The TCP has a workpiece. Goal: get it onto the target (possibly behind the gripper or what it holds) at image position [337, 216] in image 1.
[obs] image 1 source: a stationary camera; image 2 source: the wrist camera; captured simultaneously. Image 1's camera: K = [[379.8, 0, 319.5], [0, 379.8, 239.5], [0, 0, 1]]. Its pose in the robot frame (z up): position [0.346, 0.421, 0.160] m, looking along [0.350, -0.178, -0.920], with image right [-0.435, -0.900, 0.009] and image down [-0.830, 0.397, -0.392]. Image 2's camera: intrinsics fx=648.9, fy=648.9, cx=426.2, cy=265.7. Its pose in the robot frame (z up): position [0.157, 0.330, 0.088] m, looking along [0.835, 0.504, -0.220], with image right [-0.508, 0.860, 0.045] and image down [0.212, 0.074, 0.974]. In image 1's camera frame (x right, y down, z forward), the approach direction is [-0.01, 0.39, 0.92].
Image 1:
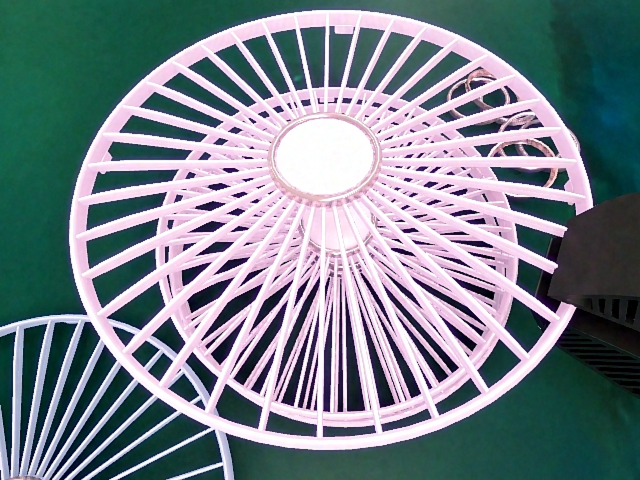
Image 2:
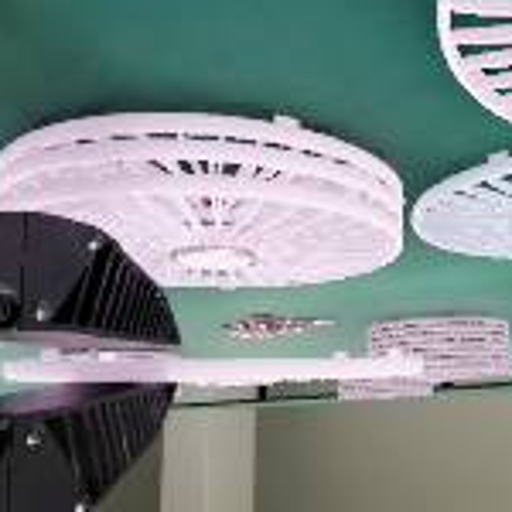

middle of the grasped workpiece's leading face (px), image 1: [325, 179]
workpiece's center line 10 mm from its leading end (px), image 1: [324, 157]
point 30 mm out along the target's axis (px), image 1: [342, 173]
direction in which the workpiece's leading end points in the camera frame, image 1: [0.04, 0.46, 0.89]
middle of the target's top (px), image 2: [215, 262]
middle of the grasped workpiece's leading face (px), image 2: [232, 350]
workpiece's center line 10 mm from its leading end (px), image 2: [231, 378]
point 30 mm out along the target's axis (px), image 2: [213, 342]
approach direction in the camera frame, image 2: [-0.04, -0.97, 0.22]
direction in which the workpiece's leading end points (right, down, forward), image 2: [-0.01, -0.99, 0.14]
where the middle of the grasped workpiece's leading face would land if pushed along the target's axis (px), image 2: [233, 263]
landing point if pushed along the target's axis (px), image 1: [323, 226]
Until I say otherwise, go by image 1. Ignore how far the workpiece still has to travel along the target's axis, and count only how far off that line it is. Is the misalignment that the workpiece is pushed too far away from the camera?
No
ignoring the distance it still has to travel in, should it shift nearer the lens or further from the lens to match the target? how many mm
further from the lens, 4.6 mm
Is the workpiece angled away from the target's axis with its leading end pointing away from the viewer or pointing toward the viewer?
toward
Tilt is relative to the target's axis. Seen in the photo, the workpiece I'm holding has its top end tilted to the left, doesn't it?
Yes
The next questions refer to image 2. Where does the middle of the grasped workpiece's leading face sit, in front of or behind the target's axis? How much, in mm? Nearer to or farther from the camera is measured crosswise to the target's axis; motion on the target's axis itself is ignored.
0.1 mm behind
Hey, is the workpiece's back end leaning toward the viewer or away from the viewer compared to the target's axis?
away
